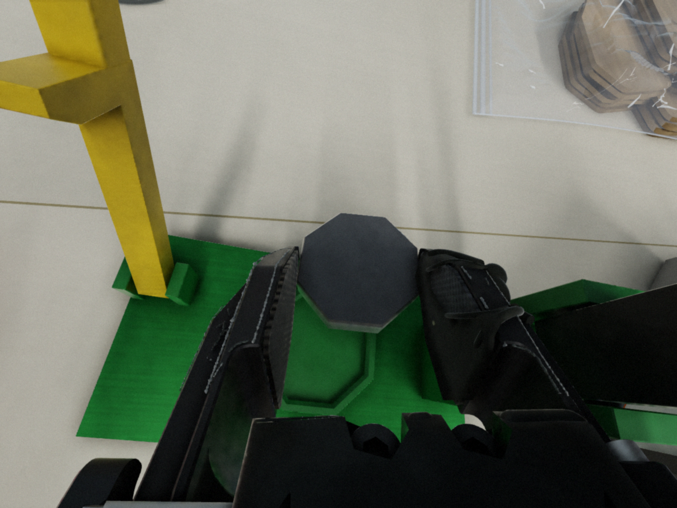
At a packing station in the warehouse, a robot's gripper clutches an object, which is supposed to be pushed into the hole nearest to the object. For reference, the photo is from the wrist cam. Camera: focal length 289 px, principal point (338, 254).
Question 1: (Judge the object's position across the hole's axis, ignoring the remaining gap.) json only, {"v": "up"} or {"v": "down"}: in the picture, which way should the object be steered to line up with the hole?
{"v": "down"}
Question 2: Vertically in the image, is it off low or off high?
High
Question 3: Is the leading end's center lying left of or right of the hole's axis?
right
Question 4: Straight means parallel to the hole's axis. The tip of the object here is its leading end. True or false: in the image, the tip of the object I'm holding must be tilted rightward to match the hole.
False
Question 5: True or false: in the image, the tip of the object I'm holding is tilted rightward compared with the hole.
True
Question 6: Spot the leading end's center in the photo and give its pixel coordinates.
(356, 275)
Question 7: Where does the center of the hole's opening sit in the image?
(317, 346)
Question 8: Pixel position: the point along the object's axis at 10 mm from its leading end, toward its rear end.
(359, 266)
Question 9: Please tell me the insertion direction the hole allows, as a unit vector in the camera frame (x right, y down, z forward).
[-0.20, 0.36, 0.91]
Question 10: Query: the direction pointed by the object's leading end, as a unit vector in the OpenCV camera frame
[-0.04, 0.44, 0.90]
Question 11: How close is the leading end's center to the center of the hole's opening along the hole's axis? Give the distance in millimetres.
Unclear when looking along the axis: probably 23 to 37 mm. A side view would help.
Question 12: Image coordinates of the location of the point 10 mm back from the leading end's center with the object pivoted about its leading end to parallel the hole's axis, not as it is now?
(363, 268)
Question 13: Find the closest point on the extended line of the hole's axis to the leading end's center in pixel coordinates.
(328, 340)
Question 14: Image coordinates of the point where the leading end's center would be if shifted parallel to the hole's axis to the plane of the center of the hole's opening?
(341, 292)
